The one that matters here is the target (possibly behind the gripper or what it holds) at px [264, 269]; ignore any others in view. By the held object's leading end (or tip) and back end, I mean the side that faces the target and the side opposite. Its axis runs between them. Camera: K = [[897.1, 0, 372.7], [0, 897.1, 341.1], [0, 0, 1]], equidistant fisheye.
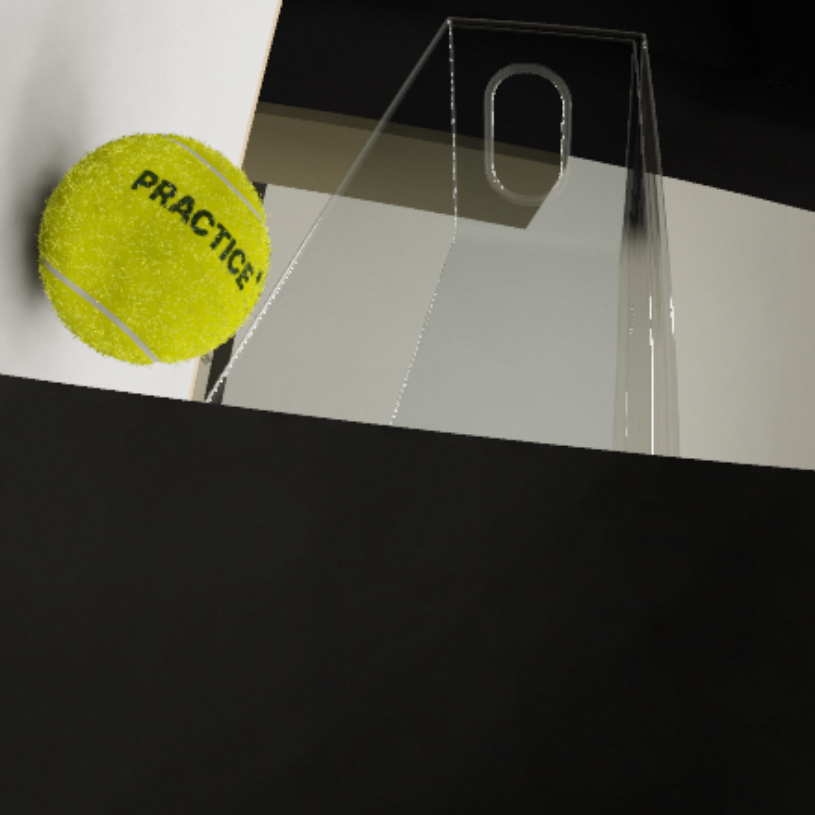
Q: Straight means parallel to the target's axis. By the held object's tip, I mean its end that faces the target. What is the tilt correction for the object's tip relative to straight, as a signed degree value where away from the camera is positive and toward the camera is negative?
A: -12.5°

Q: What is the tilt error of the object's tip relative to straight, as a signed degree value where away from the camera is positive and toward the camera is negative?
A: +12.5°

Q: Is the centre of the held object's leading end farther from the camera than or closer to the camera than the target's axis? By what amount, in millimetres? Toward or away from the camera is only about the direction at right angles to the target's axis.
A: Hard to tell from this view: probably between 6.0 mm closer and 10.0 mm farther. A closer look or another angle would help.

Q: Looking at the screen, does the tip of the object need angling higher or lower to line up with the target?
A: Higher

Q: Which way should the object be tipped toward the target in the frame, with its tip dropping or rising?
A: rising

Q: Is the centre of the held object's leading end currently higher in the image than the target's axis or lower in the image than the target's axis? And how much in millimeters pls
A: 2.5 mm lower

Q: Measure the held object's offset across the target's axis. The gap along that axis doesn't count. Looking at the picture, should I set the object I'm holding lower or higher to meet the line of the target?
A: higher

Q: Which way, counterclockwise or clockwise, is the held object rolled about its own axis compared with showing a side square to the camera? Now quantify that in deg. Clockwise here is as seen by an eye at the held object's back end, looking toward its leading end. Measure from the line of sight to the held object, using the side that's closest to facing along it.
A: 33.4° counterclockwise
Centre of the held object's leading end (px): [378, 298]
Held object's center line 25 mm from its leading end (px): [467, 306]
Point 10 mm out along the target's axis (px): [299, 275]
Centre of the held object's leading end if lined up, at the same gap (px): [380, 290]
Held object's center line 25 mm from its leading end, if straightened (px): [466, 314]
